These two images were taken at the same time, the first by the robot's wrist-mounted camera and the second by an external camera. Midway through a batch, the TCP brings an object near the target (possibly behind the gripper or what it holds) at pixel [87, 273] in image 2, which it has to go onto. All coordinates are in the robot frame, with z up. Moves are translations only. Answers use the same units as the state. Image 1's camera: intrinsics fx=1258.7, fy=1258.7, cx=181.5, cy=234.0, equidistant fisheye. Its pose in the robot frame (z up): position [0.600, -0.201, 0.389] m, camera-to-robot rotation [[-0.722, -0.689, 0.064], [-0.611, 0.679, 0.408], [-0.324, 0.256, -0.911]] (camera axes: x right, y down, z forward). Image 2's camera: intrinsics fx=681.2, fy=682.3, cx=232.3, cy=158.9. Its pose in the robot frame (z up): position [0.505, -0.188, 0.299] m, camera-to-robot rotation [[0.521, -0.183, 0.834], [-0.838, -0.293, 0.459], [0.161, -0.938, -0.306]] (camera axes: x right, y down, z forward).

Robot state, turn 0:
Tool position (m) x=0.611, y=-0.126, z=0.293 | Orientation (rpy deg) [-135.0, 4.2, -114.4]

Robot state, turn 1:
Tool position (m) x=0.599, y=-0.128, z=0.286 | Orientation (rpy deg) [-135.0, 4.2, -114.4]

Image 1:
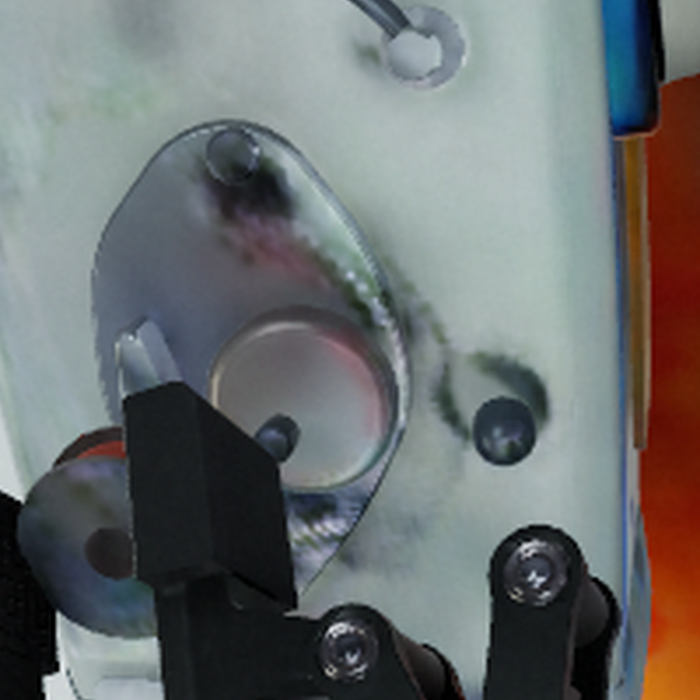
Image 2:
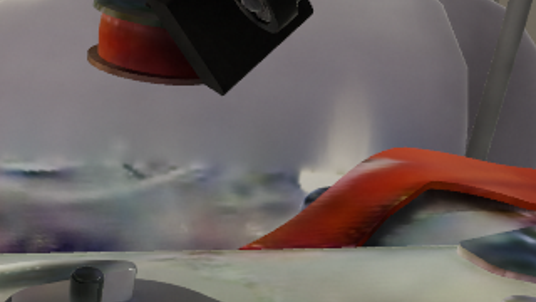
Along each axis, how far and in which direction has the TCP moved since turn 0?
x=-0.012, y=-0.002, z=-0.007

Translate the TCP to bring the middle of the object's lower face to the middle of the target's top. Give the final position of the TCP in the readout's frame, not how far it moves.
x=0.591, y=-0.126, z=0.251

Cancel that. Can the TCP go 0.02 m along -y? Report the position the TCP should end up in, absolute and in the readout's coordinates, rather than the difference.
x=0.599, y=-0.148, z=0.286
